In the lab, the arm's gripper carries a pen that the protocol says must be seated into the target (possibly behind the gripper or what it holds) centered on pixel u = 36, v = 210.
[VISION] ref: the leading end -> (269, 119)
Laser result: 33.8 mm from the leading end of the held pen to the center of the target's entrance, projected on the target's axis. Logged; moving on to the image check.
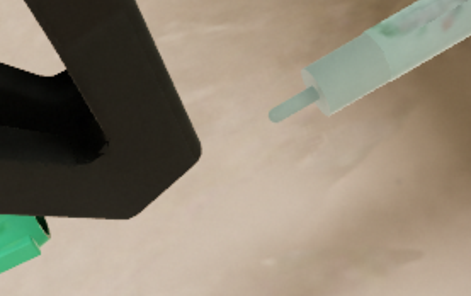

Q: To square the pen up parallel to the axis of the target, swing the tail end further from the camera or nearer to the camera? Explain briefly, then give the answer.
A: If it were straight, the pen would be seen about 95° from end-on
It's seen about 100° from end-on
Its tail end leans 100 - 95 = 5° further from the camera, so its leading end points nearer to the camera
So: nearer

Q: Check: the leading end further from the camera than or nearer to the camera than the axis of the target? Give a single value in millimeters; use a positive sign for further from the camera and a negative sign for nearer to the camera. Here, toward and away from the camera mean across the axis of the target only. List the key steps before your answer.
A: Leading end at (269, 119), target at (36, 210)
Gap along the axis ≈ 33.8 mm
Pushed straight in, it lands at (44, 227)
Its miss has a component of 0.5 px nearer to the camera
Scale that way ≈ 1.08 px/mm
Offset = 0.5 / 1.08 = 0.5 mm
So: -0.5

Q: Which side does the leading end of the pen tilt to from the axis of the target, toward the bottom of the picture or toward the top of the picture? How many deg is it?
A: 4° down

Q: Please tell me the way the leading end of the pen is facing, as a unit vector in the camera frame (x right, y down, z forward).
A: [-0.87, 0.50, 0.02]
